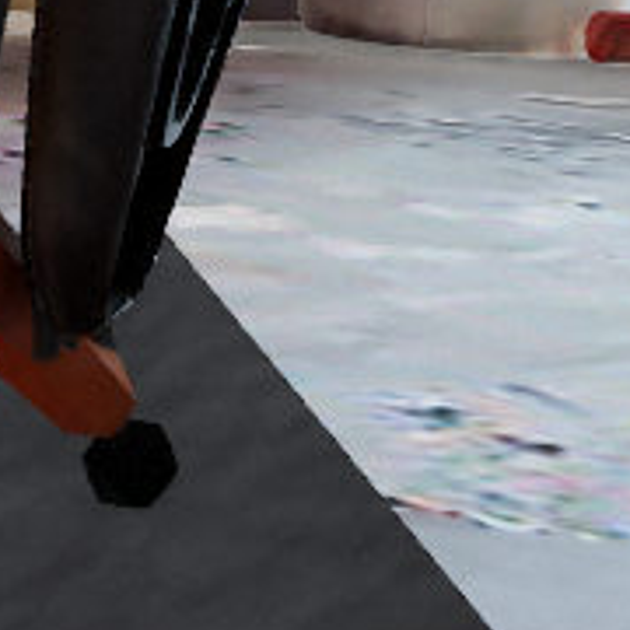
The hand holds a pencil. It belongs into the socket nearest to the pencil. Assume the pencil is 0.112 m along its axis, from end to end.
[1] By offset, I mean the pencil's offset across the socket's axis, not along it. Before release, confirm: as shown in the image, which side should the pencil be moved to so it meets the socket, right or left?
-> Left
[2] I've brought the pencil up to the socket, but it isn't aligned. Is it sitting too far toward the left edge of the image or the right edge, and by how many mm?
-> The right edge, 2.6 mm
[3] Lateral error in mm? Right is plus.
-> 2.6 mm
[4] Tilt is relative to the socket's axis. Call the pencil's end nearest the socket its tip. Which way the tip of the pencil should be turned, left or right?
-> It should be turned to the right.
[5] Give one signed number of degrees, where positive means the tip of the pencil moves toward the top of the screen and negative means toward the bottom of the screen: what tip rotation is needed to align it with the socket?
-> -5
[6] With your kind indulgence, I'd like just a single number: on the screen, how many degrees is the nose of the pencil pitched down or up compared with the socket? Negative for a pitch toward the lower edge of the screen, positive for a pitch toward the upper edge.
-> +5°
